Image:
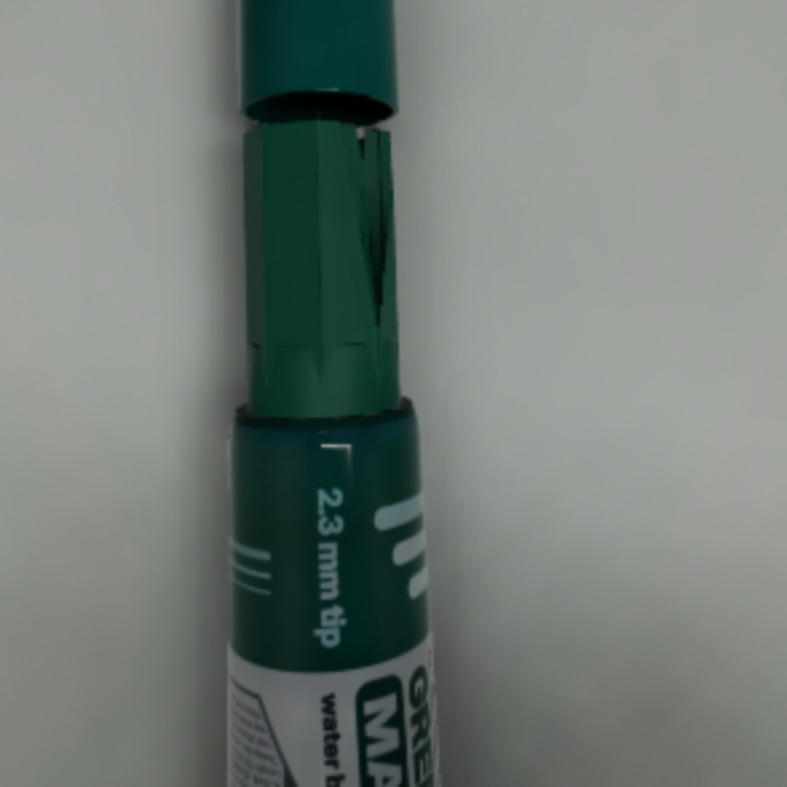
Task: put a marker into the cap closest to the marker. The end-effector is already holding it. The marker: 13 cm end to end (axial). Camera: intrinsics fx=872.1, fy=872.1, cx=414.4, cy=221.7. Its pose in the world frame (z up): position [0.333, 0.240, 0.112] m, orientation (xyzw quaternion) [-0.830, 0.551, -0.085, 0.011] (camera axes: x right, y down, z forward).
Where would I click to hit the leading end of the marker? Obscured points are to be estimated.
x=317, y=133
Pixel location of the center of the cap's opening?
x=319, y=112
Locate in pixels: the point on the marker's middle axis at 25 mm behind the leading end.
x=324, y=370
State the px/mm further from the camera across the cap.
2.1
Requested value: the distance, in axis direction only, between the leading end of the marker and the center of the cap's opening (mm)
3
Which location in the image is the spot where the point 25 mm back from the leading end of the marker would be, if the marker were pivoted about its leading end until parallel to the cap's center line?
x=322, y=371
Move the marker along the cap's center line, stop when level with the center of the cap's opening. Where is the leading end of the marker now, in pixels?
x=317, y=101
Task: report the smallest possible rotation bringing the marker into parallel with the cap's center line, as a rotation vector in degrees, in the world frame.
[-1, 3, 0]
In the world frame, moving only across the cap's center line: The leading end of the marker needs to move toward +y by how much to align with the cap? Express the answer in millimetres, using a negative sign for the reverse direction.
0
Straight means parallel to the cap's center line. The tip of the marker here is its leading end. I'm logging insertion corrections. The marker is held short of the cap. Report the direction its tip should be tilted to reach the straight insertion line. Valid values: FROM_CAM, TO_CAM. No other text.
FROM_CAM
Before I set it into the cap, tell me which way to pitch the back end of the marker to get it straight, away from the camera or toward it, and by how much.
Toward the camera by 3°
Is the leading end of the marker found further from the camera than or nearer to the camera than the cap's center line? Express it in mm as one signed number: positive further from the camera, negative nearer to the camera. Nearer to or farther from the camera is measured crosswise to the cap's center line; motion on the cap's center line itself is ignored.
-5
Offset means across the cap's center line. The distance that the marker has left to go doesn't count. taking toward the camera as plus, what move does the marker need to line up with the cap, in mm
-5 mm
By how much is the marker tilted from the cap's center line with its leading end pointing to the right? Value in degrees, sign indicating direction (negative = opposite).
0
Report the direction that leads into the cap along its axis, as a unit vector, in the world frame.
[0.91, 0.41, 0.00]
